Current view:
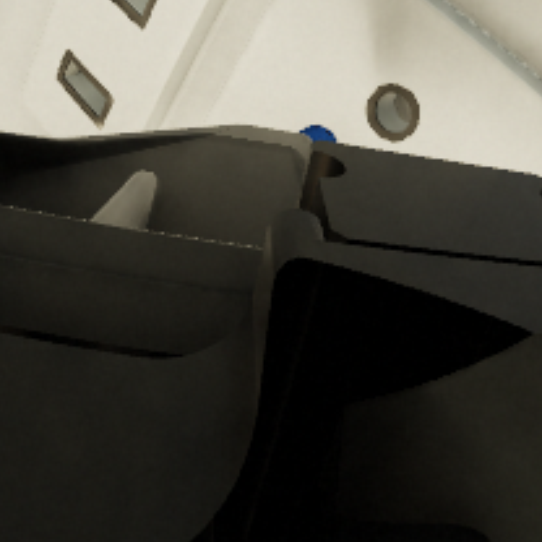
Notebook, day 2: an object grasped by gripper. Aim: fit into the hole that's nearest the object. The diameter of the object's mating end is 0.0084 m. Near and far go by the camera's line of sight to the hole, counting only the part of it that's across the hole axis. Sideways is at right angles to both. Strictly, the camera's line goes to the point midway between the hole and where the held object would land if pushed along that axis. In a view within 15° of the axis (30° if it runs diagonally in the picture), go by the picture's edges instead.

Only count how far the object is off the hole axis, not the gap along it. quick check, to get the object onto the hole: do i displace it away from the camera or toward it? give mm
toward the camera, 3 mm
